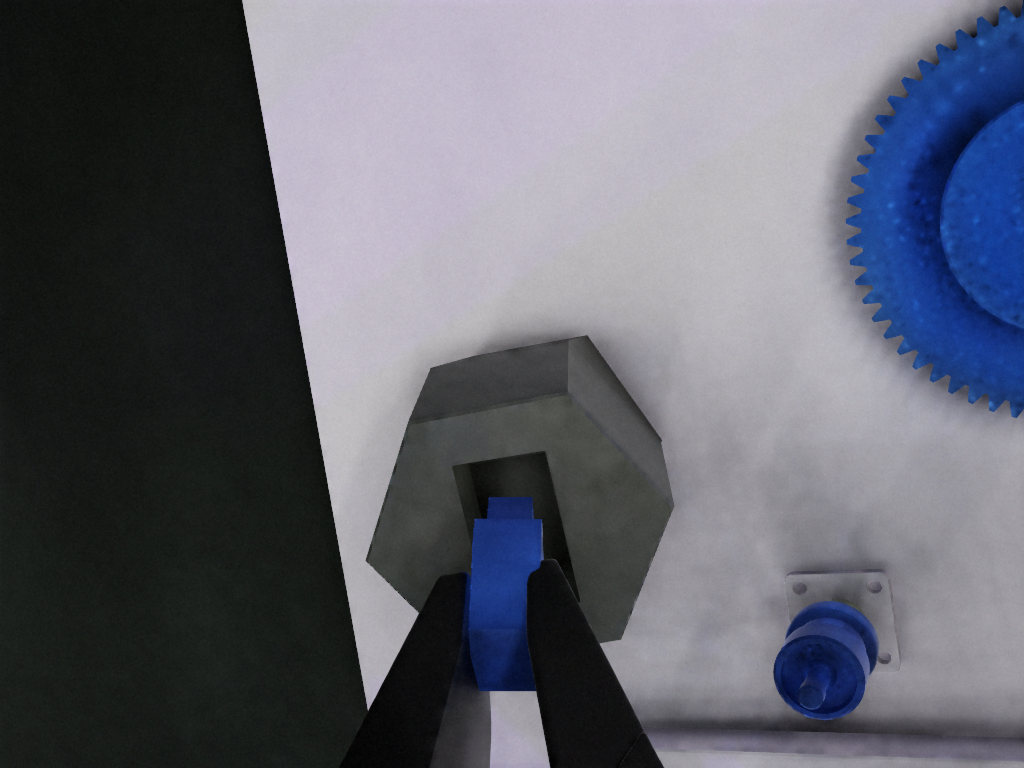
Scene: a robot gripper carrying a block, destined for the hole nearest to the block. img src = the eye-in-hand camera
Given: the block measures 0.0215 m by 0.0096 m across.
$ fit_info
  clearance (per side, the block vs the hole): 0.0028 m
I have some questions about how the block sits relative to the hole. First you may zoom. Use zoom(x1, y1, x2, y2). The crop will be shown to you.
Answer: zoom(270, 300, 670, 700)
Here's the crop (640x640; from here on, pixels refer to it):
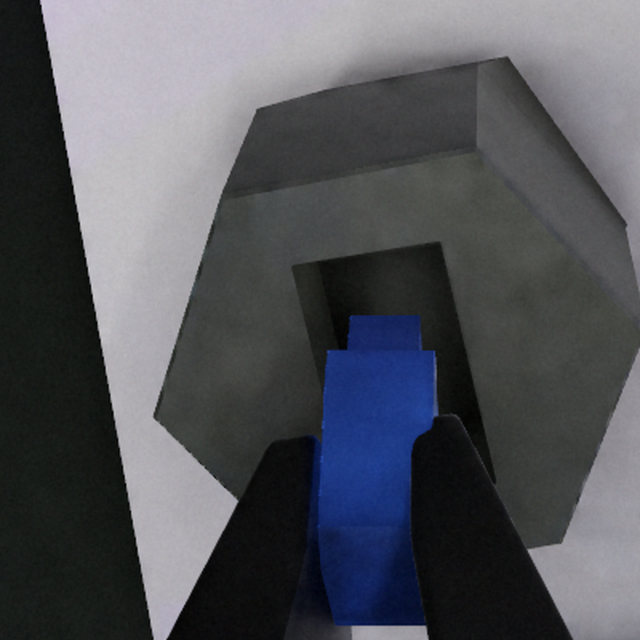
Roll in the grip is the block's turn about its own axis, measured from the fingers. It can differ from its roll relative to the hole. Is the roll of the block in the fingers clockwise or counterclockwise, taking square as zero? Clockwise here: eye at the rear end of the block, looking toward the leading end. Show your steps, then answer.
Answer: Across its leading end, its midline runs from (354, 402) to (424, 401)
Square in the fingers, that would run from (355, 407) to (423, 396)
So it's rolled about 9° clockwise
Answer: Clockwise
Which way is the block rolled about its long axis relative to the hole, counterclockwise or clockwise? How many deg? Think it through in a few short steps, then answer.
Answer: Across its leading end, its midline runs from (354, 402) to (424, 401)
Matched to the hole, that would run from (355, 407) to (423, 395)
So it's rolled about 10° clockwise
Answer: Clockwise, 10°
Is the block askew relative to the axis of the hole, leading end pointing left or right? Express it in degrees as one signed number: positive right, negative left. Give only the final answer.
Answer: -1
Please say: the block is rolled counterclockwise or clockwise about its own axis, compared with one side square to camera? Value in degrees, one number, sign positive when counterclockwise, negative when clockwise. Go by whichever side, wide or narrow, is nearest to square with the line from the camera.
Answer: +6
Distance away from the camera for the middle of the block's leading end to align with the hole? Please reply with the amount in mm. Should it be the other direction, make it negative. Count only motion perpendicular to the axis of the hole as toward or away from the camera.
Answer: +1.5
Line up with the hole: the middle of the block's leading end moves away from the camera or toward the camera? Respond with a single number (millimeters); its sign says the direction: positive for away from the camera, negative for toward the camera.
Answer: +1.5
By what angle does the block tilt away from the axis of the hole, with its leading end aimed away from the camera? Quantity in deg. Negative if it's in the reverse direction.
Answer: -6
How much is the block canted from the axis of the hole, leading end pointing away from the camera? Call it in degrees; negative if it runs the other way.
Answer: -6
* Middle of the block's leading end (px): (389, 401)
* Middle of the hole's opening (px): (395, 376)
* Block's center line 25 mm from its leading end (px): (378, 565)
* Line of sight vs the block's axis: 32°
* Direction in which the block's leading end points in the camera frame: [0.04, -0.40, 0.92]
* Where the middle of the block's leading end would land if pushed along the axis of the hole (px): (394, 362)
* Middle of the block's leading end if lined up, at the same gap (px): (391, 416)
